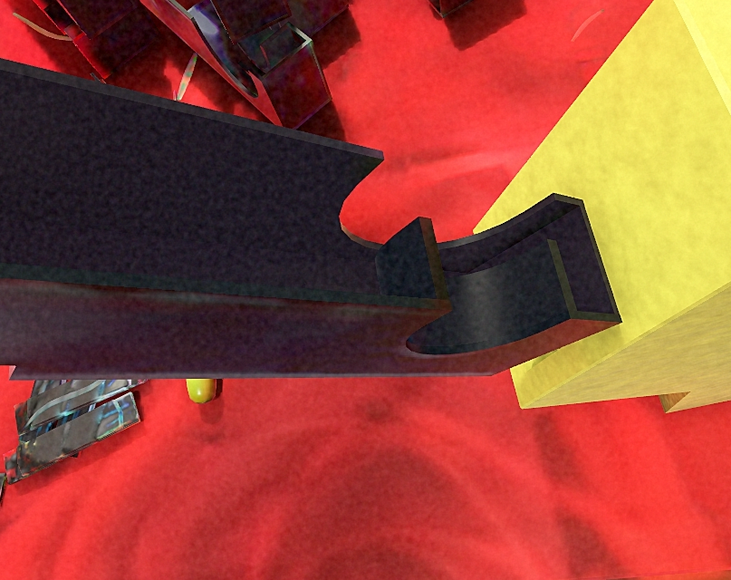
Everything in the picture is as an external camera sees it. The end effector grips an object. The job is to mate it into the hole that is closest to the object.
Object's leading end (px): (533, 293)
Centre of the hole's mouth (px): (548, 289)
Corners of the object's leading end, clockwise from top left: (465, 271), (582, 199), (622, 322), (490, 376)
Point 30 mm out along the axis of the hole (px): (402, 295)
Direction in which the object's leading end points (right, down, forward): [0.81, 0.07, 0.58]
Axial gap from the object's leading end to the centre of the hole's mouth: 8.9 mm
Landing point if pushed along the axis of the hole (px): (577, 291)
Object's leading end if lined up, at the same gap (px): (507, 291)
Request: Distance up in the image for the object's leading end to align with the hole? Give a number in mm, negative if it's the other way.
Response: +0.6
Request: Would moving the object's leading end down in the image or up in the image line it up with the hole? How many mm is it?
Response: Up, 0.6 mm
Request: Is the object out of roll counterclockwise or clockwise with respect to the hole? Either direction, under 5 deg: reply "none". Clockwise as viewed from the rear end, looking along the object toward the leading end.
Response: none
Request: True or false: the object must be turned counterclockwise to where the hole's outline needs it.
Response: True
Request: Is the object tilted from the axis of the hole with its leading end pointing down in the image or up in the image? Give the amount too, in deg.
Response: Down, 5 deg
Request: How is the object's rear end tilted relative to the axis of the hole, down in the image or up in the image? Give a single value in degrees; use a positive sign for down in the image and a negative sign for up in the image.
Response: -5
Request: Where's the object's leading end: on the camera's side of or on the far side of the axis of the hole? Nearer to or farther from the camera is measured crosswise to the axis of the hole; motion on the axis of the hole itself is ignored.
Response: Camera's side
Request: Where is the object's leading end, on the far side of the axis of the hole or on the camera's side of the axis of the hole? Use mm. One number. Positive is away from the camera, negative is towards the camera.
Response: -8.8
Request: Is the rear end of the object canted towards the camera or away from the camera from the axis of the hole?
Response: Towards
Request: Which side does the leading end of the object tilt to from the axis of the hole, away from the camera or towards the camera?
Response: Away
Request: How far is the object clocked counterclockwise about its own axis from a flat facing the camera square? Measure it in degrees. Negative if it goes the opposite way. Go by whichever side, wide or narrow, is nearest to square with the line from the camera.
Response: +27
